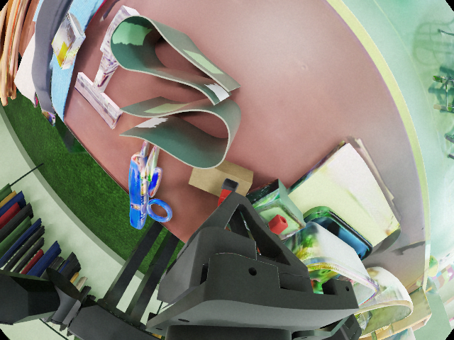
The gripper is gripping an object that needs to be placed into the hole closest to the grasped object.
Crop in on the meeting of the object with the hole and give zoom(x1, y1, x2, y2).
zoom(190, 140, 290, 240)
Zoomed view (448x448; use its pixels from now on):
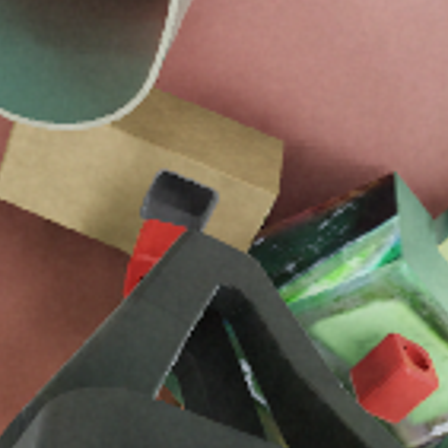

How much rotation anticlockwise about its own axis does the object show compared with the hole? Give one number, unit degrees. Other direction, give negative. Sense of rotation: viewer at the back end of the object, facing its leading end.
10

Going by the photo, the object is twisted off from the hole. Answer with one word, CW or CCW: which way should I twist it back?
CW

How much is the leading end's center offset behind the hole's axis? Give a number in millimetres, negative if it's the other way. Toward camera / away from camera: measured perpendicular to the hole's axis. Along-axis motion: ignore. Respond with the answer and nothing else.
3.9
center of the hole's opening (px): [178, 205]
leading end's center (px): [168, 246]
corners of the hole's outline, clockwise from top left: [160, 169], [219, 193], [196, 239], [139, 216]
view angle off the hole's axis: 34 degrees
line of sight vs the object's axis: 36 degrees
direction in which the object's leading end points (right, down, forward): [0.17, -0.45, 0.88]
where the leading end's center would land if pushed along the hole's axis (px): [176, 222]
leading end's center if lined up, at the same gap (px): [171, 229]
